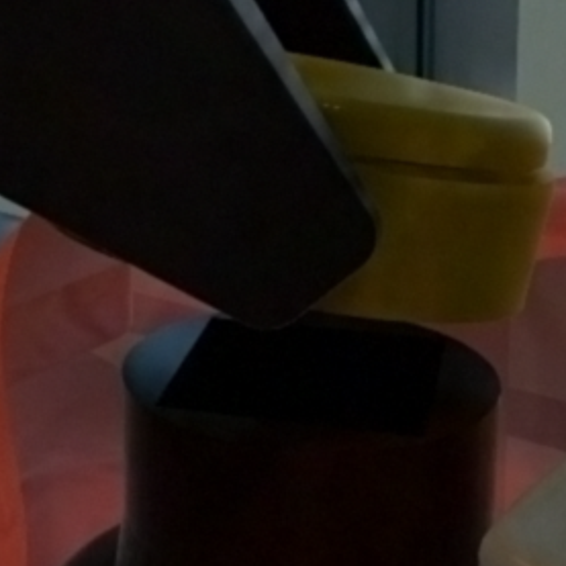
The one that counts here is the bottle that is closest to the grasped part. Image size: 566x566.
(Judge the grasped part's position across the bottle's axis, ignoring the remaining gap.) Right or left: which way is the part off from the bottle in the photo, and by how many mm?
Left, 2.5 mm

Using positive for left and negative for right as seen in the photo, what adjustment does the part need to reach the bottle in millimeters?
-2.5 mm

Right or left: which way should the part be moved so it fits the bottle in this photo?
right

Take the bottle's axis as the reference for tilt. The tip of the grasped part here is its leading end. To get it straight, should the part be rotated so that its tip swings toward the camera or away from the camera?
Away from the camera

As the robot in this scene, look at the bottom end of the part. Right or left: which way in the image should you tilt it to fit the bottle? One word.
right
